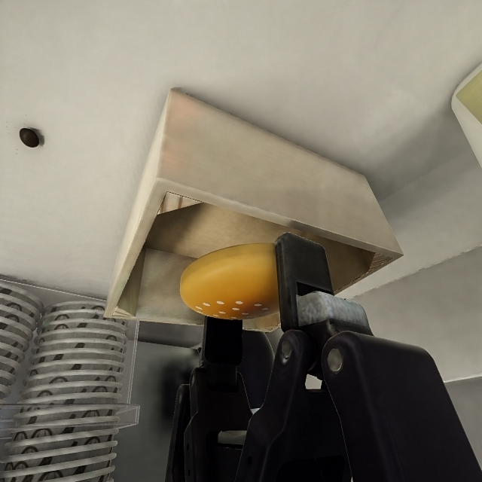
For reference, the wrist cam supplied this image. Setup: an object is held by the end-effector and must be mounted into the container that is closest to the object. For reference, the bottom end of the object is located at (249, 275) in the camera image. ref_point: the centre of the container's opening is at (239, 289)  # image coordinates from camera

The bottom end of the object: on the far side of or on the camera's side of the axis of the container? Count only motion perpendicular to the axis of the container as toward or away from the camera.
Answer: Camera's side

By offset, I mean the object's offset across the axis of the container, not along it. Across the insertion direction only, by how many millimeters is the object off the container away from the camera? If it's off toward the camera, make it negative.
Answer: -28 mm

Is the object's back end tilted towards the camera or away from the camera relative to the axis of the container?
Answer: Away

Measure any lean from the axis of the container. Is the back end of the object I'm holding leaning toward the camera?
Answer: No.

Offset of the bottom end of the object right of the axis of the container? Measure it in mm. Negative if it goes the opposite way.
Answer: 7

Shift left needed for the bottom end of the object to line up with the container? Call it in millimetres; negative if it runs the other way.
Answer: 7
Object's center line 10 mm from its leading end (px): (251, 294)
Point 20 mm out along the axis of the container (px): (242, 322)
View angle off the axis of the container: 64 degrees
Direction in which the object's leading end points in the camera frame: [-0.10, -0.85, 0.51]
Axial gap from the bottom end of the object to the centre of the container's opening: 6 mm
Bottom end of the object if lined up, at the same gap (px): (239, 298)
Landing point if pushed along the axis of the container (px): (248, 265)
